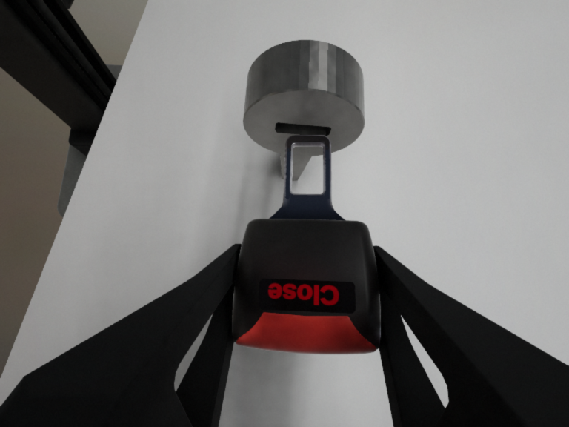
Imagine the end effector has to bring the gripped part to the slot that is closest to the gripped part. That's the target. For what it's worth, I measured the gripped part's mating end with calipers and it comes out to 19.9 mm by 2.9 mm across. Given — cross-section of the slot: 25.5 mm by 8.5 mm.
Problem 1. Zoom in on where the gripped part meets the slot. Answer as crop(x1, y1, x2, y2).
crop(200, 60, 450, 310)
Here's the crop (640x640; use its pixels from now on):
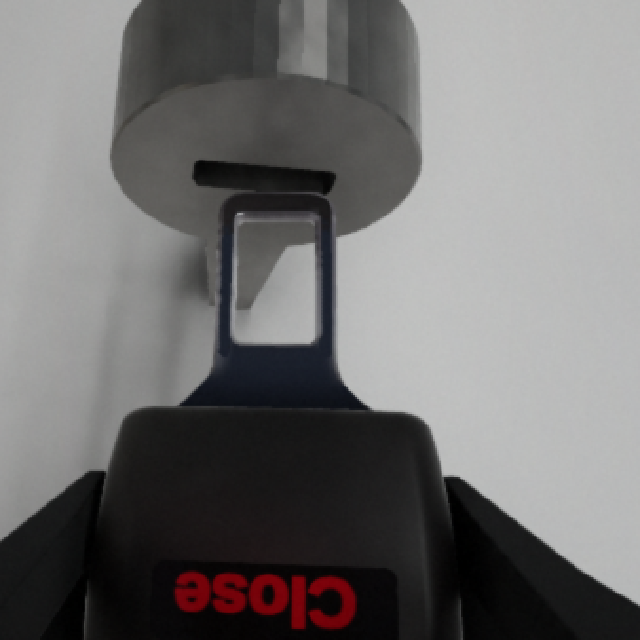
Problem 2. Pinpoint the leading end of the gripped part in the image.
(277, 194)
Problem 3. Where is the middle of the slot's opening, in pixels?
(263, 179)
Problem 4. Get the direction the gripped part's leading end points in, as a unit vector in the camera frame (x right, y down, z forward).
[0.04, -0.95, 0.31]
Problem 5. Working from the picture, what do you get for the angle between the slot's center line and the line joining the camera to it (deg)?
58.7°
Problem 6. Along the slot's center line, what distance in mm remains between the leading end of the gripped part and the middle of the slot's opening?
5.1 mm
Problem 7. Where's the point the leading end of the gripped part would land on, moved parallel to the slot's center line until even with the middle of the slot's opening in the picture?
(278, 168)
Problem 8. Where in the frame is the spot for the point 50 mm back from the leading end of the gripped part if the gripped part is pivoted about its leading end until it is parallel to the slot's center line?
(268, 482)
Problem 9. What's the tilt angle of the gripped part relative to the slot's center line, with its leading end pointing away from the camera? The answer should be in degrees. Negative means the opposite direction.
2.8
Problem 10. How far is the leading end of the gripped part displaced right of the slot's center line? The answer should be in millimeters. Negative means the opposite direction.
2.6
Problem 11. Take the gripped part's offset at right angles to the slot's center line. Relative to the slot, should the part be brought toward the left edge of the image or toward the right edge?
It should be brought toward the left edge.
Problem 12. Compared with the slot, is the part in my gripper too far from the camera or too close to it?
It's too close to the camera.
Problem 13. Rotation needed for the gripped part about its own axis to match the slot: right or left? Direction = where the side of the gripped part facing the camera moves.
Right
